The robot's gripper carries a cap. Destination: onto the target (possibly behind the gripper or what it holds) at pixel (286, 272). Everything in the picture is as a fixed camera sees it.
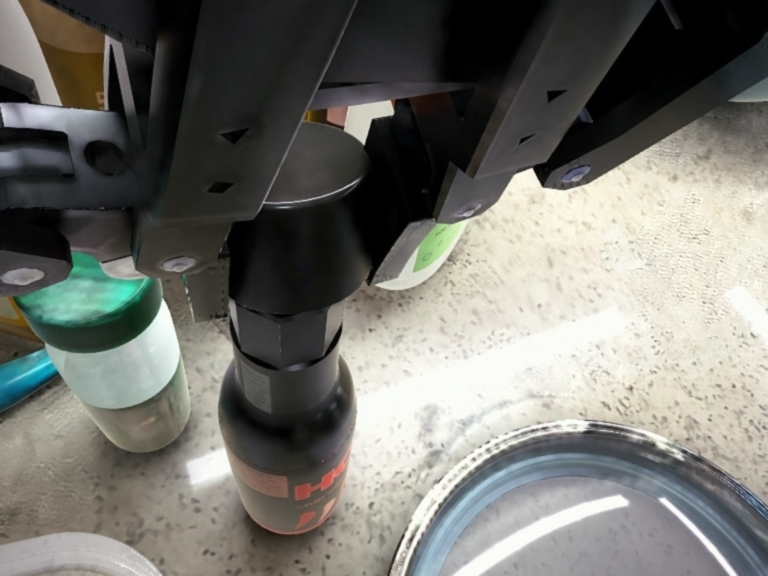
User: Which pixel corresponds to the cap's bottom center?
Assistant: (294, 261)
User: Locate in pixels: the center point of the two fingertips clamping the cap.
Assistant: (288, 259)
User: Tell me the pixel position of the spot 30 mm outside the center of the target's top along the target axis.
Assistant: (286, 182)
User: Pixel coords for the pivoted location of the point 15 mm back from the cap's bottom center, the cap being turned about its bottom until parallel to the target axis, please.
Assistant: (295, 215)
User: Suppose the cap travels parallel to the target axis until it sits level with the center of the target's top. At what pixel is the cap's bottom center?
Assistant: (294, 289)
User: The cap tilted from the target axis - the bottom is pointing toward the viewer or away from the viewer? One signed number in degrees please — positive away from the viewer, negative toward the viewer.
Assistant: -14
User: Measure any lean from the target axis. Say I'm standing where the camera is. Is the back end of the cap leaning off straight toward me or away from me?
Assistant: Away
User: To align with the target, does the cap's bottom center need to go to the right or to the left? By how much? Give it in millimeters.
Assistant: 1.8 mm left
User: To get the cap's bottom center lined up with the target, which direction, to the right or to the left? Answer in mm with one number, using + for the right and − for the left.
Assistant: -1.8
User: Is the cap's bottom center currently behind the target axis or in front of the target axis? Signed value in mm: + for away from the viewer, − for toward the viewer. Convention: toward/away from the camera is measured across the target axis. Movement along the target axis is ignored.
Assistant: -5.1
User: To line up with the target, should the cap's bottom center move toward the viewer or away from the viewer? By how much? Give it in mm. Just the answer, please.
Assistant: 5.1 mm away
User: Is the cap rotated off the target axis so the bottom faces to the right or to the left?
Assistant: right
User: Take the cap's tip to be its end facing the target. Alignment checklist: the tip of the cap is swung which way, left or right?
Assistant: right
